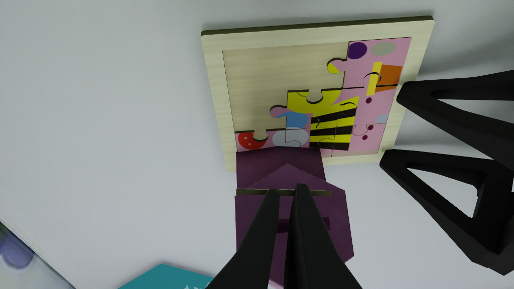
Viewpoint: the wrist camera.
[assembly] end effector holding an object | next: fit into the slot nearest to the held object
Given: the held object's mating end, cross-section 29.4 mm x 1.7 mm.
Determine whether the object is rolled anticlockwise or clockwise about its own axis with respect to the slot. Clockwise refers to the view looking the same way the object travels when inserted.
Clockwise
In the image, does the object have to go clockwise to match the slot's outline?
No.
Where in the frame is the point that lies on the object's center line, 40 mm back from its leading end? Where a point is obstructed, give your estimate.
(283, 192)
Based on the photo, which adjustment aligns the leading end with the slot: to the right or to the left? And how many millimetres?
Right, 10 mm
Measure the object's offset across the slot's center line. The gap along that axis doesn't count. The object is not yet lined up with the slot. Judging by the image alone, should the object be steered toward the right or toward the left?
Toward the right
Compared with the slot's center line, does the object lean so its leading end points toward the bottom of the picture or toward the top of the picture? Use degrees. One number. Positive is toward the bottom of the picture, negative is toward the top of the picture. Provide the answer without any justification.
-16
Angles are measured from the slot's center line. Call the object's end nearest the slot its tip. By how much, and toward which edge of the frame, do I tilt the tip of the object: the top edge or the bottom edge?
16° toward the bottom edge
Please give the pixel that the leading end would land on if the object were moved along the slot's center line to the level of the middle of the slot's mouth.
(270, 207)
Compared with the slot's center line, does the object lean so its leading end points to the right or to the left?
Left
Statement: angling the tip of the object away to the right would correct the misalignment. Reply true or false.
true
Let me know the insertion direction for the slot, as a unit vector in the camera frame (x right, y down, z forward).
[-0.01, 0.37, 0.93]
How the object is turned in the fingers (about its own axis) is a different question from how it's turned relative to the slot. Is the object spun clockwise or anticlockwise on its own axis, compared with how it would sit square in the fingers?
Anticlockwise
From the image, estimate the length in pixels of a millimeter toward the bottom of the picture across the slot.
2.2
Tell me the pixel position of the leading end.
(273, 191)
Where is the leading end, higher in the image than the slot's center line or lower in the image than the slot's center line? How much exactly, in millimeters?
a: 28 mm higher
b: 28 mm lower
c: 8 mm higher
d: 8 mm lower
c
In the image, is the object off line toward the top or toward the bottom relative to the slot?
Toward the top
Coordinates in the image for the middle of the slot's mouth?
(292, 225)
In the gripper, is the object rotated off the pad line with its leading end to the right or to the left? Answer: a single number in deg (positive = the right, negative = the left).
-3
